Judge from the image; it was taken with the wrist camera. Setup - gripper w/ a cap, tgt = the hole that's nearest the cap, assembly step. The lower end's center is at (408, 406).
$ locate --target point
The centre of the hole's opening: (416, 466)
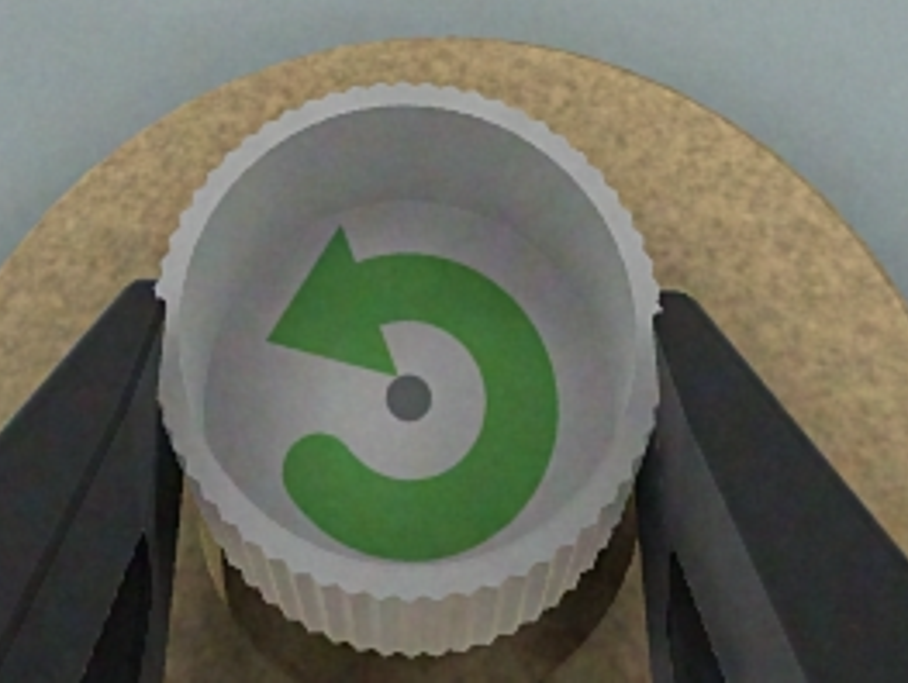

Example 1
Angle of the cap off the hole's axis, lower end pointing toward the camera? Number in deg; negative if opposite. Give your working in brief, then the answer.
Lower end at (408, 406)
10 mm back along its center line: (407, 355)
If it were straight, that would be at (392, 333)
The difference has a component of 23.2 px toward the camera
At about 14.58 px/mm, that's 23.2 / 14.58 = 1.6 mm
Its tail end leans asin(1.6 / 10) = 9° that way, so its lower end points away from the camera
So: -9
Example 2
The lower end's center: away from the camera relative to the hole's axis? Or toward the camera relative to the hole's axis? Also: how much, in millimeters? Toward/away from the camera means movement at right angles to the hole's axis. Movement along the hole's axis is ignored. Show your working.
Lower end at (408, 406), hole at (416, 466)
Gap along the axis ≈ 8.4 mm
Pushed straight in, it lands at (420, 462)
Its miss has a component of 2.9 px away from the camera
Scale that way ≈ 13.87 px/mm
Offset = 2.9 / 13.87 = 0.2 mm
So: Away, 0.2 mm
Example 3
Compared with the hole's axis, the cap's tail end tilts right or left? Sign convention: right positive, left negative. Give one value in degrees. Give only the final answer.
3
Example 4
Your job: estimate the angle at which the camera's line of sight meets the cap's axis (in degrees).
18 degrees
